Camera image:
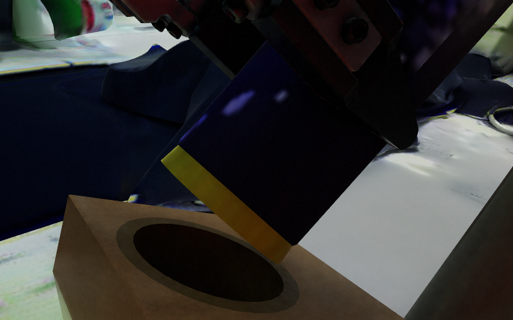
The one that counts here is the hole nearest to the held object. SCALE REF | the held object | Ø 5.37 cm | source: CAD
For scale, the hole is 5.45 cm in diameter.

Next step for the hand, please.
Swing the held object's tail end 21.6 deg to the left and 11.8 deg nearer to the camera, pivoting on its leading end. Shift the held object 1.8 mm to the right and 5.2 mm nearer to the camera. Then slide it straight in.
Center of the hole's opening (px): [209, 257]
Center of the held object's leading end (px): [220, 212]
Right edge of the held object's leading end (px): [278, 263]
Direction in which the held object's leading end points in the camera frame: [-0.66, 0.74, 0.16]
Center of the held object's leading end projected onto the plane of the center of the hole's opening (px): [206, 250]
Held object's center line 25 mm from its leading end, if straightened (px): [246, 142]
